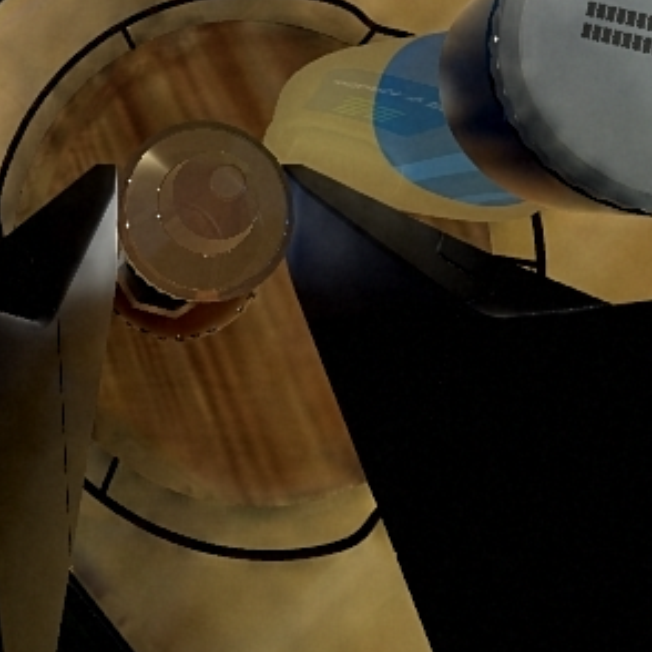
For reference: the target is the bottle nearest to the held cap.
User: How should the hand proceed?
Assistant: Swing the held cap's rear end 8° left and 8° down in the image, pivoting on its leading end. Shift the held cap 7 mm left and 10 mm down in the image. Then push it straight on.
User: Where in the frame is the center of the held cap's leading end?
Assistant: [195, 217]
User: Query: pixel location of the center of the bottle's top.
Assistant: [165, 259]
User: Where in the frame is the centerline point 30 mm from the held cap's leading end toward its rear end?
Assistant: [217, 192]
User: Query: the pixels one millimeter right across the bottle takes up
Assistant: 4.5
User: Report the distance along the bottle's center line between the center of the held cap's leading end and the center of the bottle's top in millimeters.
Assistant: Hard to tell when looking along the axis: roughly 17 to 31 mm. A side view would settle it.
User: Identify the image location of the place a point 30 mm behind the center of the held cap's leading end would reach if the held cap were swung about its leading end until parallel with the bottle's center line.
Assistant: [189, 222]
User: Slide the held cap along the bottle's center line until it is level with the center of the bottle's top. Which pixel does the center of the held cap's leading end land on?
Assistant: [197, 215]
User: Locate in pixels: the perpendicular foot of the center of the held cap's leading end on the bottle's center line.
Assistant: [158, 269]
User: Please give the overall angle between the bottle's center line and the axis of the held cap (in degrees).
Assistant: 11°
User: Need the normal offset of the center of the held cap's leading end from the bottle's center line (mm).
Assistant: 12 mm
